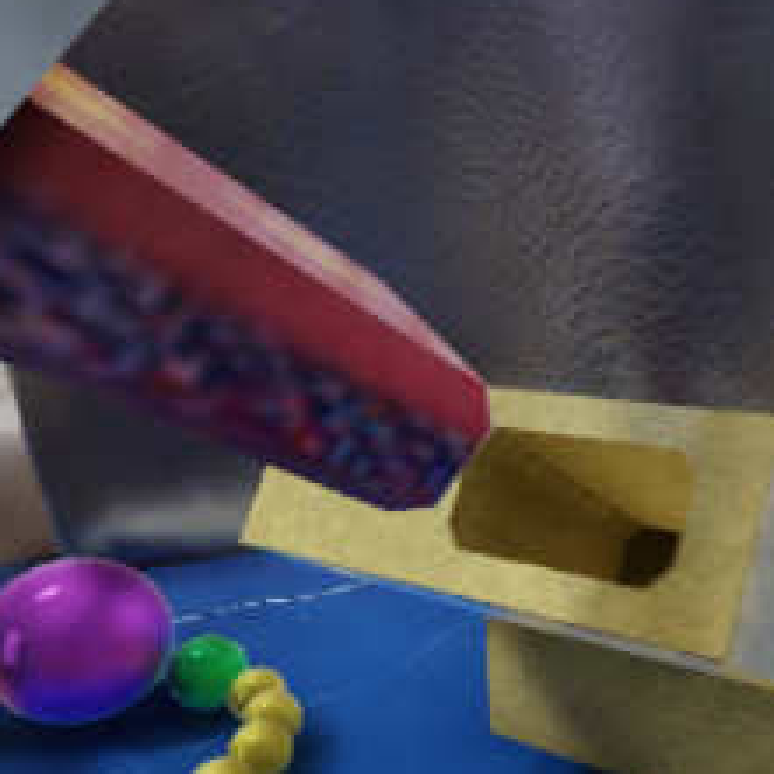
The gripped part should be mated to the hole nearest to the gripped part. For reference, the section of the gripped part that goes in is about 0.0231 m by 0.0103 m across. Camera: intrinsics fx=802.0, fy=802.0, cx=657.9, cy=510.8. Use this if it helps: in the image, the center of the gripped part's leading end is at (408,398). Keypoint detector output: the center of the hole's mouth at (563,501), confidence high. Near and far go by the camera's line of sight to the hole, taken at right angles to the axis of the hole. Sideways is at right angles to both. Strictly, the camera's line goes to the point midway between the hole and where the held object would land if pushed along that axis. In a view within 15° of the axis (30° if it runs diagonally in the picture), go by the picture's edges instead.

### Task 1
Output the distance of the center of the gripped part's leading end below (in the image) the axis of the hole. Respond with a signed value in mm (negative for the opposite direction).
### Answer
-0.6
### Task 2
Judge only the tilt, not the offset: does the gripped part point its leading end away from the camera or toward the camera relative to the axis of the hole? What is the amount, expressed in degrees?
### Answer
9 degrees toward
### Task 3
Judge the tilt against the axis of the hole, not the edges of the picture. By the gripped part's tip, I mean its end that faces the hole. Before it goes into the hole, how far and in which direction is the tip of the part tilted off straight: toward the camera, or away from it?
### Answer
9° toward the camera
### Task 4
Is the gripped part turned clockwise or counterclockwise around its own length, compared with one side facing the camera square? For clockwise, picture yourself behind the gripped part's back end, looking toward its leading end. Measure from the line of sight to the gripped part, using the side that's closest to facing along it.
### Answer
Clockwise
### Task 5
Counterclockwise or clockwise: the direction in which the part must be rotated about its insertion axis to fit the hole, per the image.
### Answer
counterclockwise
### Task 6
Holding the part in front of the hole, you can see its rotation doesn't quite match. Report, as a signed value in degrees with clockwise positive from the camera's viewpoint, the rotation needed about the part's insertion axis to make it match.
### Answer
-29 degrees
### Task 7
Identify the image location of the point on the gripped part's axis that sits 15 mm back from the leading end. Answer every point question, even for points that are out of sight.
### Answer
(210,289)
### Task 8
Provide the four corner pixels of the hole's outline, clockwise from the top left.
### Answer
(478,423), (702,452), (665,594), (439,545)
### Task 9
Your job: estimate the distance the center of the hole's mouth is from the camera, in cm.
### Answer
8.0 cm
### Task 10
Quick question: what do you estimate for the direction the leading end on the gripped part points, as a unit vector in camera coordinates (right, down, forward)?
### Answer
[0.52, 0.31, 0.79]
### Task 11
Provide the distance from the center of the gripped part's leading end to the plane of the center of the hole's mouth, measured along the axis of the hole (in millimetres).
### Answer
23.7
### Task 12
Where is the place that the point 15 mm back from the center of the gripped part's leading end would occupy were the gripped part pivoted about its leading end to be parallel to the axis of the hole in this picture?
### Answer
(233,290)
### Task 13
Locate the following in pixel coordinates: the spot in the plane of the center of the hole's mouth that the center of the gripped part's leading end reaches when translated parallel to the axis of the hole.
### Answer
(566,496)
